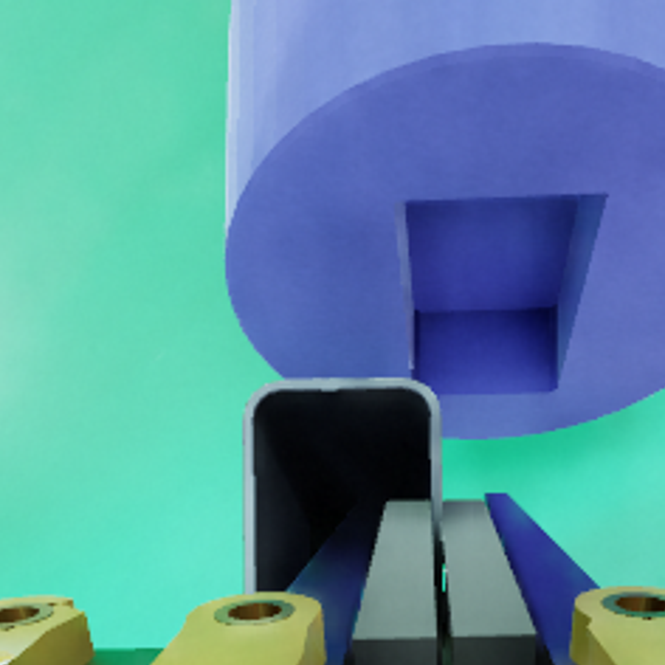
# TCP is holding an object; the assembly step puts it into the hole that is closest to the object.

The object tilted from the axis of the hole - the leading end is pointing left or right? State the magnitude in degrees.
Left, 1°

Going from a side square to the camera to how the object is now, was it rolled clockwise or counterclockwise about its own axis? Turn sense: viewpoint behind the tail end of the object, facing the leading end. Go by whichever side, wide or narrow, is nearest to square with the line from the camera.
Counterclockwise

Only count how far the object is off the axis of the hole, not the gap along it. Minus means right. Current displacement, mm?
25 mm

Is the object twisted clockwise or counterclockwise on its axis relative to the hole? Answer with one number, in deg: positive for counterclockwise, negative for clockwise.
-2

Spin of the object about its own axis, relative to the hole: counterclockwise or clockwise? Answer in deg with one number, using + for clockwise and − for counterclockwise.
2

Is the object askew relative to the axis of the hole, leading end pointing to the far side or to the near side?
Near side

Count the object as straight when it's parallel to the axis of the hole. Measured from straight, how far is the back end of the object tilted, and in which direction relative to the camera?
2°, away from the camera
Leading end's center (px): (357, 453)
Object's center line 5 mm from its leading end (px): (358, 479)
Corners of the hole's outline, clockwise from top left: (393, 201), (608, 192), (556, 392), (412, 396)
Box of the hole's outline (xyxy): [393, 192, 608, 396]
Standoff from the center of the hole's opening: 27 mm
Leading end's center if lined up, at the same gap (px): (490, 454)
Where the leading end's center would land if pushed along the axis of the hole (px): (359, 313)
